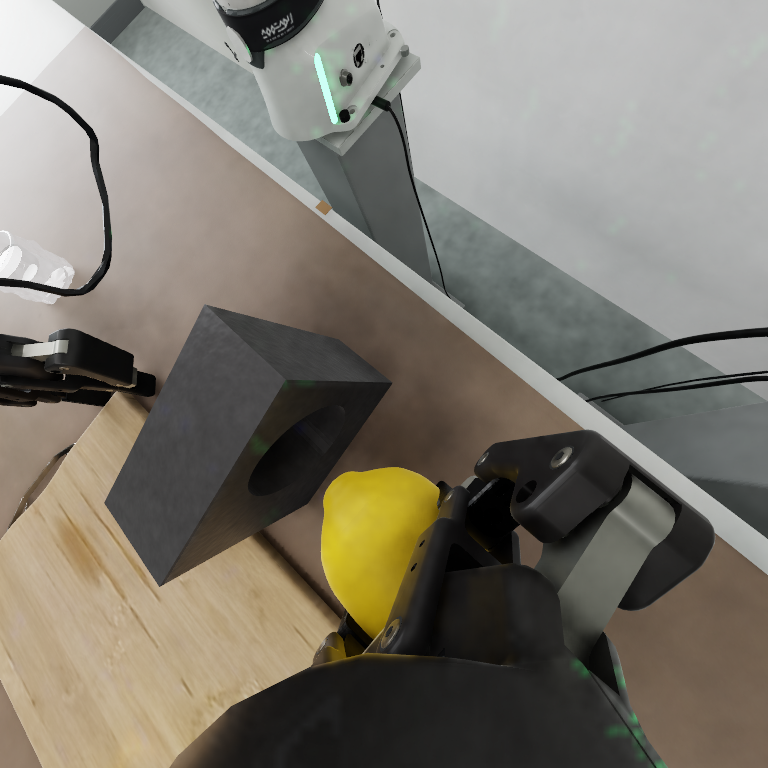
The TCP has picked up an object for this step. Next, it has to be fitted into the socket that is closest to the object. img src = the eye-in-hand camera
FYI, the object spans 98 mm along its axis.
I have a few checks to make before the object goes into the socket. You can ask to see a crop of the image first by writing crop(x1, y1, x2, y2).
crop(30, 250, 440, 660)
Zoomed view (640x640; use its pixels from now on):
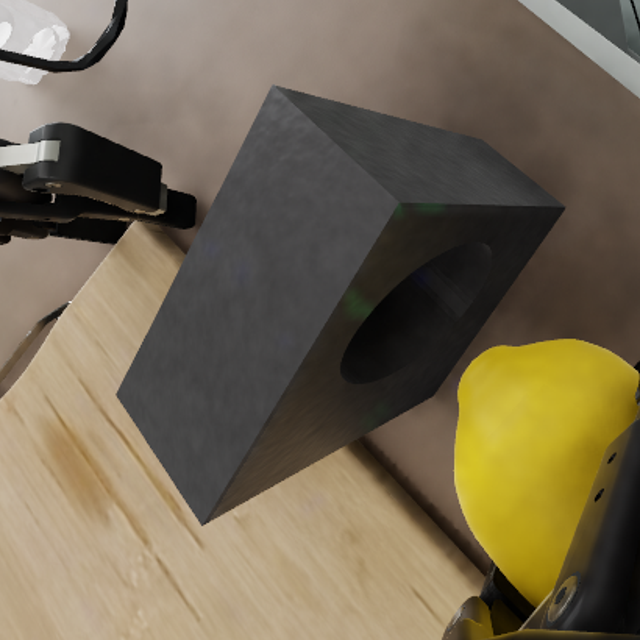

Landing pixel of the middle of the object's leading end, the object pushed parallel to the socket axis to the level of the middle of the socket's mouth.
[406, 294]

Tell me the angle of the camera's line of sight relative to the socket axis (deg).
69 deg

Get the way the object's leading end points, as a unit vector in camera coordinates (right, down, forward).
[-0.72, -0.67, 0.15]

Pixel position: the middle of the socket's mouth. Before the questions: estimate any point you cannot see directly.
[424, 314]

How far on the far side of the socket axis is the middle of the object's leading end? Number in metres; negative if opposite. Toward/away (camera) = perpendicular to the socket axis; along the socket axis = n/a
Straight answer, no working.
-0.0243

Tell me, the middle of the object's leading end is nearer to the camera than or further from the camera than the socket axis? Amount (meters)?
Nearer, 0.0243 m

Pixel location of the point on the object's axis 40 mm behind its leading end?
[570, 461]

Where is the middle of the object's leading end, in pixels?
[472, 360]

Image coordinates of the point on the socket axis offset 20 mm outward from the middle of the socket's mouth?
[462, 352]

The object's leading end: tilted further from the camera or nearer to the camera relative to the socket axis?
Nearer
